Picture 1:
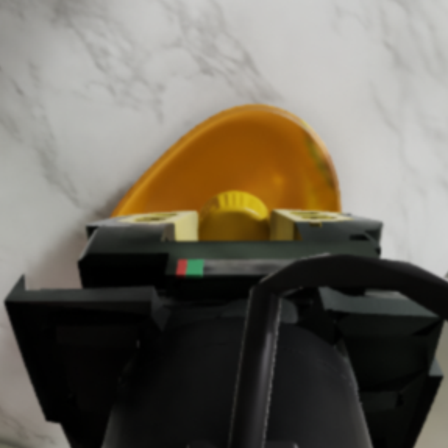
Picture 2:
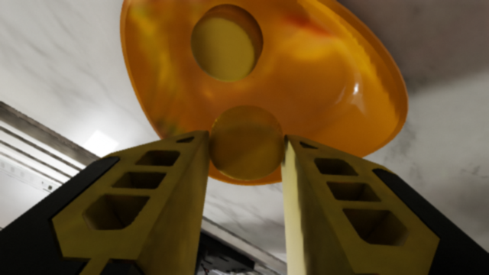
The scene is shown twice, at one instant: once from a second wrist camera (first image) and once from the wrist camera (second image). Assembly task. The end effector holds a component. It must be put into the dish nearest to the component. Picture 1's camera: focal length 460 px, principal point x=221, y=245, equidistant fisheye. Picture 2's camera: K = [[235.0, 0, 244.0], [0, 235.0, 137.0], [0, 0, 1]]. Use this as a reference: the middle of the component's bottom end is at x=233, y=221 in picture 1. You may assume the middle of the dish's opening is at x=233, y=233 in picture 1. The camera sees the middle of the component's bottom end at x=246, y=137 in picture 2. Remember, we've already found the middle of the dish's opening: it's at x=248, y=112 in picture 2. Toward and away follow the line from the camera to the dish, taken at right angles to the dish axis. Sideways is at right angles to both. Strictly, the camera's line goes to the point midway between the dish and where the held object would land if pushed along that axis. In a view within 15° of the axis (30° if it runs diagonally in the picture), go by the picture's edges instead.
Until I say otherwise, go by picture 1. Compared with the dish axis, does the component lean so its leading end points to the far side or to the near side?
Near side
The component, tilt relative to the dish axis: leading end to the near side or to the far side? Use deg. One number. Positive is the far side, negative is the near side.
-6.4
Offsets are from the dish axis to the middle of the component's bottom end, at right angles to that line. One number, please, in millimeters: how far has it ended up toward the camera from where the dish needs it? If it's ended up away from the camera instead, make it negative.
+8 mm
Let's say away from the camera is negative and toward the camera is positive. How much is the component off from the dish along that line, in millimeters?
+8 mm
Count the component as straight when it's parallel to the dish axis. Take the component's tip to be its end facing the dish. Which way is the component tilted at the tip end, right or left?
Right
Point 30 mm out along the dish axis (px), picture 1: x=247, y=265
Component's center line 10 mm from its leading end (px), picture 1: x=234, y=235
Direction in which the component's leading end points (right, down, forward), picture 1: [0.02, -0.61, 0.79]
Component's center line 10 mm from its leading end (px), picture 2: x=246, y=151
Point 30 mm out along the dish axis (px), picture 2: x=230, y=169
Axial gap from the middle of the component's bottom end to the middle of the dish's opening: 6 mm
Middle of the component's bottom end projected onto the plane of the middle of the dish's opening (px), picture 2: x=249, y=127
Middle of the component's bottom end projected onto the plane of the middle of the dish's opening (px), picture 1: x=231, y=216
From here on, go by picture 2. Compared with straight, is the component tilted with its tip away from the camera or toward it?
It's tilted with its tip away from the camera.
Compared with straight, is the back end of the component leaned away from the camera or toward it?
Toward the camera
